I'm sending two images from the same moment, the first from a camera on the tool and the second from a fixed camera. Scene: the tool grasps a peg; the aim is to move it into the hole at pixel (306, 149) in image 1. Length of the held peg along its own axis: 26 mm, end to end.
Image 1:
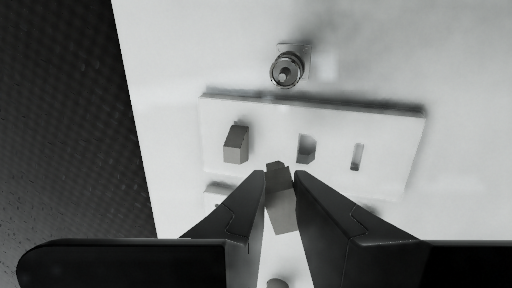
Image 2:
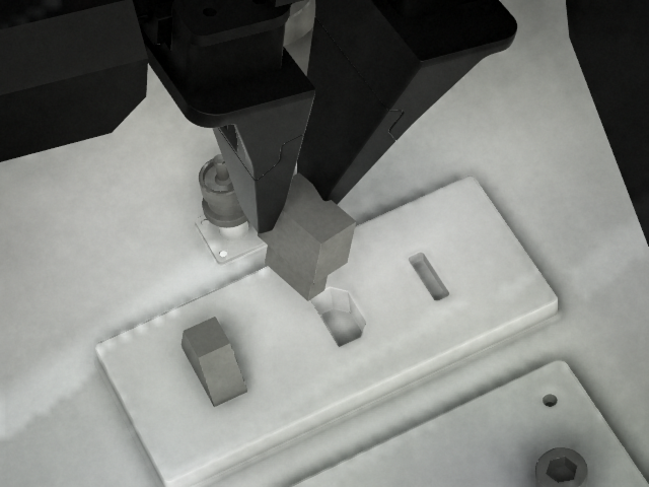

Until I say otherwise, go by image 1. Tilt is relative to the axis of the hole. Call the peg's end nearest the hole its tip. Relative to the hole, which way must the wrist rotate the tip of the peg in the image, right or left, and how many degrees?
Right, 13.9 degrees
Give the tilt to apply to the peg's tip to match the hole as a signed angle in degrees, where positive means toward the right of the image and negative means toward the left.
+13.9°
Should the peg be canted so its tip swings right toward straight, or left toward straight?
Right
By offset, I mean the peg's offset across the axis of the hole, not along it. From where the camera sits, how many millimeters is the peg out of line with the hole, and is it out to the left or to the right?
10.4 mm, to the left
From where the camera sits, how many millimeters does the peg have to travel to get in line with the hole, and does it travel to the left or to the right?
10.4 mm, to the right
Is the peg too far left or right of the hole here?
left
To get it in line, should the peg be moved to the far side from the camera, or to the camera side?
To the camera side, 2.7 mm.
